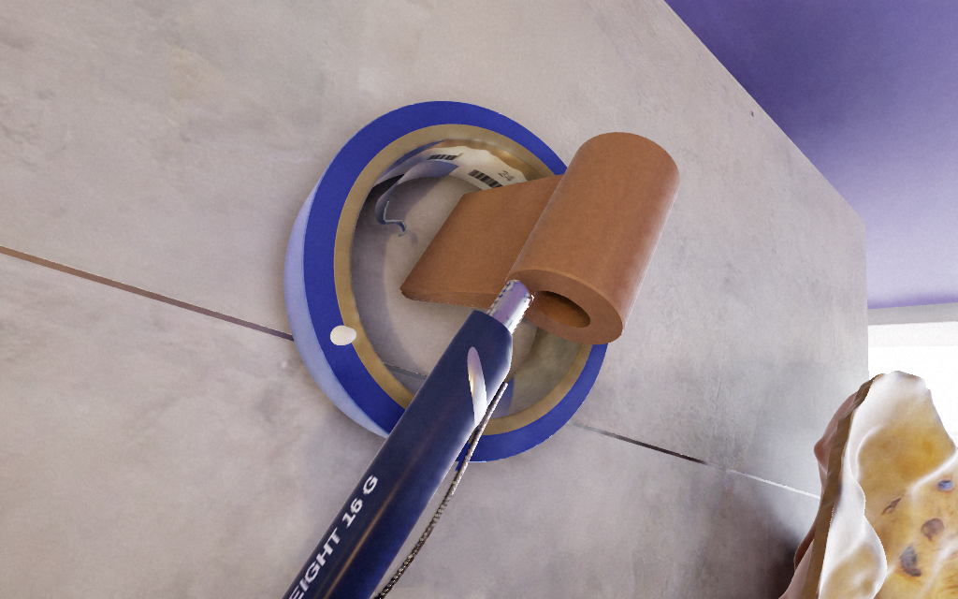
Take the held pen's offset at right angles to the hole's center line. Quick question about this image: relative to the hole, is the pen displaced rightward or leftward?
It's displaced leftward.

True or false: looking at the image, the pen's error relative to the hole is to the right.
False

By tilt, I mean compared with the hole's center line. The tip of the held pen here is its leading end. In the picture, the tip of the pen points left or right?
right

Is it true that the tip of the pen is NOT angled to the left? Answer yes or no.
yes

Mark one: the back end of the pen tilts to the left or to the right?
left

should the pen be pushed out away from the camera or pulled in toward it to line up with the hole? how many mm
pushed out away from the camera, 5.9 mm

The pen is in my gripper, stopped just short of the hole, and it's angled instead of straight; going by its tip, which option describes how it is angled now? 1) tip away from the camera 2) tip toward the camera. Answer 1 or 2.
2

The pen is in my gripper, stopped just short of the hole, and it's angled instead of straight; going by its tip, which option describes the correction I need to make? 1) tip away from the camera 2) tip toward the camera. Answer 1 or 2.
1
